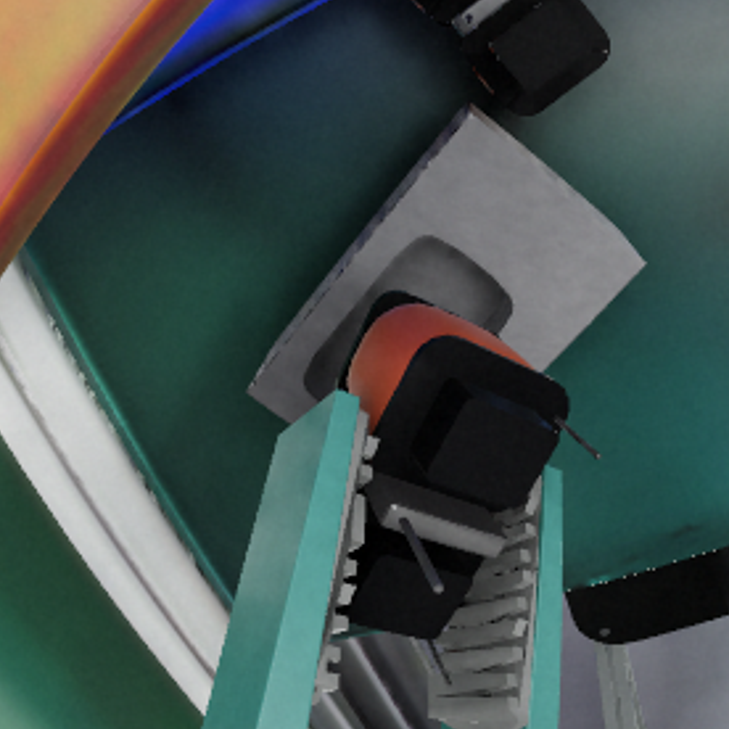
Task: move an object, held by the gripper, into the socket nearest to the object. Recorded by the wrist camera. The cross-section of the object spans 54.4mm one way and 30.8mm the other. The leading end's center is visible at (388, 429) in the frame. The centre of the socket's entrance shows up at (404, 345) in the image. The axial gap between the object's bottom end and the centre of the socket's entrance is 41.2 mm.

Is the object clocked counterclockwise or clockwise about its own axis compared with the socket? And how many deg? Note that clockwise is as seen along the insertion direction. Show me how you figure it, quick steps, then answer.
Across its leading end, its midline runs from (332, 535) to (449, 311)
Matched to the socket, that would run from (313, 527) to (468, 322)
So it's rolled about 10° counterclockwise
Answer: 10° counterclockwise
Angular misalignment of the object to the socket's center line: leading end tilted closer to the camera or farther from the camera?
Farther
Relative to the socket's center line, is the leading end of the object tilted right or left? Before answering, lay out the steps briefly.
Leading end at (388, 429)
50 mm back along its center line: (478, 577)
If it were straight, that would be at (353, 607)
The difference has a component of 116.4 px right
At about 7.08 px/mm, that's 116.4 / 7.08 = 16.4 mm
Its rear end leans asin(16.4 / 50) = 19° that way, so its leading end points left
Answer: Left
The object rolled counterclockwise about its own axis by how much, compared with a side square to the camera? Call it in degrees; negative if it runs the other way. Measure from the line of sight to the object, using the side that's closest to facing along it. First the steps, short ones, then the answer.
Across its leading end, its midline runs from (332, 535) to (449, 311)
Square to the camera, that would run from (275, 496) to (500, 360)
So it's rolled about 35° counterclockwise
Answer: 35
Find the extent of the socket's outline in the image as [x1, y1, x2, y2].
[302, 236, 513, 441]
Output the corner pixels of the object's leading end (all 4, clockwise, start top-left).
(383, 281), (509, 339), (391, 552), (268, 515)
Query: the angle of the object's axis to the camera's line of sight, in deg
29
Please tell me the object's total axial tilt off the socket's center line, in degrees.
21
